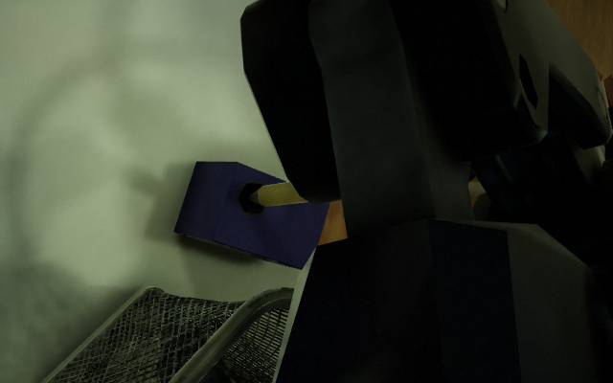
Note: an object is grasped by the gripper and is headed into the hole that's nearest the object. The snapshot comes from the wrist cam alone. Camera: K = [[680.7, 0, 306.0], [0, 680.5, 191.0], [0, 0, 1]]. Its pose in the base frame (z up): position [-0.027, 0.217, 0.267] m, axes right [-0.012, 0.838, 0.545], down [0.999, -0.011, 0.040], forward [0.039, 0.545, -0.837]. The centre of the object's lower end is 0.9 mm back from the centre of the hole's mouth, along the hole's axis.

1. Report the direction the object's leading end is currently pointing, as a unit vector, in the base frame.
[0.12, -0.14, -0.98]
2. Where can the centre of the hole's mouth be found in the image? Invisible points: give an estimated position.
(253, 198)
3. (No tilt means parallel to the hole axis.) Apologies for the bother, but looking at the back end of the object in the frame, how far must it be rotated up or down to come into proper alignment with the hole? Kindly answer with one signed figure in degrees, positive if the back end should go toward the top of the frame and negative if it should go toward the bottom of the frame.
-8°
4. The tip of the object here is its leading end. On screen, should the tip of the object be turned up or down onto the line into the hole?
up
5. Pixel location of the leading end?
(248, 198)
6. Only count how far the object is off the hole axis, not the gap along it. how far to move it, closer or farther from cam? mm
farther, 2.9 mm
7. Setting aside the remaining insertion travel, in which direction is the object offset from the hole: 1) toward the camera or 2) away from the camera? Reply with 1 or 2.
1
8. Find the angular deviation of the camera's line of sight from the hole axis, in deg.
29
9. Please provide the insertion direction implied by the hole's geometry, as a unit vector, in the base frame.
[0.00, 0.00, -1.00]
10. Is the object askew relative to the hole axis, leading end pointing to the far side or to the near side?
Near side
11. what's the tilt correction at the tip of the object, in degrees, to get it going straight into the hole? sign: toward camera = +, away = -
-7°
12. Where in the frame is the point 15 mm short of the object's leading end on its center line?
(272, 195)
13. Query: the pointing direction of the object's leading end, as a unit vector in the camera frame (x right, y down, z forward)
[-0.65, 0.08, 0.75]
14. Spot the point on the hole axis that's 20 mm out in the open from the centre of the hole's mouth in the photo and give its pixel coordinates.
(280, 201)
